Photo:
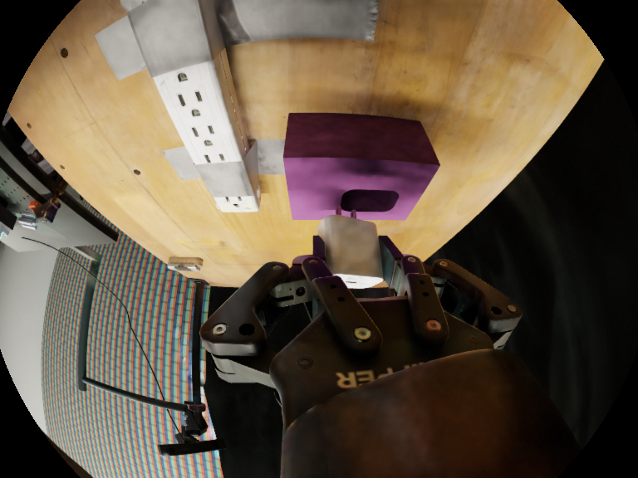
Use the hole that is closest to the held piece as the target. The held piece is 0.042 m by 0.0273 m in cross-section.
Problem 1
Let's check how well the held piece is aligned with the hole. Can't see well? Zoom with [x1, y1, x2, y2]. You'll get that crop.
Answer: [250, 130, 440, 320]
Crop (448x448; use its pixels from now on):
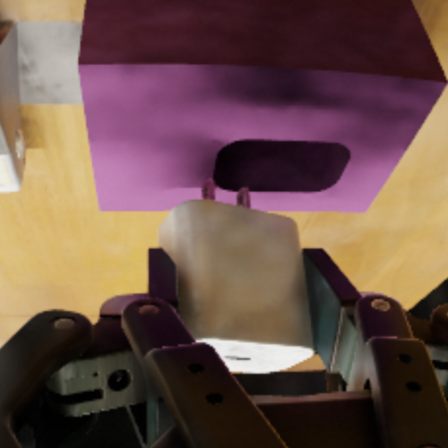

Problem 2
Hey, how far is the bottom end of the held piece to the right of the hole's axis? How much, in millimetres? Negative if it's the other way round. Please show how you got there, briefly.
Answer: Leading end at (225, 185), hole at (281, 168)
Gap along the axis ≈ 8.2 mm
Pushed straight in, it lands at (223, 164)
Its miss has a component of 57.4 px left
Scale that way ≈ 2.97 px/mm
Offset = 57.4 / 2.97 = 19.3 mm
Answer: -19.3

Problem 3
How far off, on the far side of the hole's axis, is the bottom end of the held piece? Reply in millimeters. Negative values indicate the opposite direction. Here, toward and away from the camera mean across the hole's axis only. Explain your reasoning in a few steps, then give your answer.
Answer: Leading end at (225, 185), hole at (281, 168)
Gap along the axis ≈ 8.2 mm
Pushed straight in, it lands at (223, 164)
Its miss has a component of 9.9 px to the near side
Scale that way ≈ 1.66 px/mm
Offset = 9.9 / 1.66 = 6.0 mm
Answer: -6.0

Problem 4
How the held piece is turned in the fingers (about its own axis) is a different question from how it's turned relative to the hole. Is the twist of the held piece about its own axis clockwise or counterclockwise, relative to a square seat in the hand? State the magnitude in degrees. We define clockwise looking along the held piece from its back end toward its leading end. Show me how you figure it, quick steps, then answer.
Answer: Across its leading end, its midline runs from (205, 180) to (244, 189)
Square in the fingers, that would run from (203, 185) to (246, 185)
So it's rolled about 19° clockwise
Answer: 19 degrees clockwise

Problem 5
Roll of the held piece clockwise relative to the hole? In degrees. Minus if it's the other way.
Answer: 20

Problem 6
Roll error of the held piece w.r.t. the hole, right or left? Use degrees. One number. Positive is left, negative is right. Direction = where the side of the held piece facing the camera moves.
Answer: -20

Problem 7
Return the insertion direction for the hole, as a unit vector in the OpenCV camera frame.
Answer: [-0.02, -0.90, 0.43]

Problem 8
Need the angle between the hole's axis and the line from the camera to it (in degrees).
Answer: 57

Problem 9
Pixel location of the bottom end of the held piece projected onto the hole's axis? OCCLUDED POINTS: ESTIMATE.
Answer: (284, 188)

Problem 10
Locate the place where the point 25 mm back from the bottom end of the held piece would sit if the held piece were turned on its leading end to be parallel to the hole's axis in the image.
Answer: (230, 255)
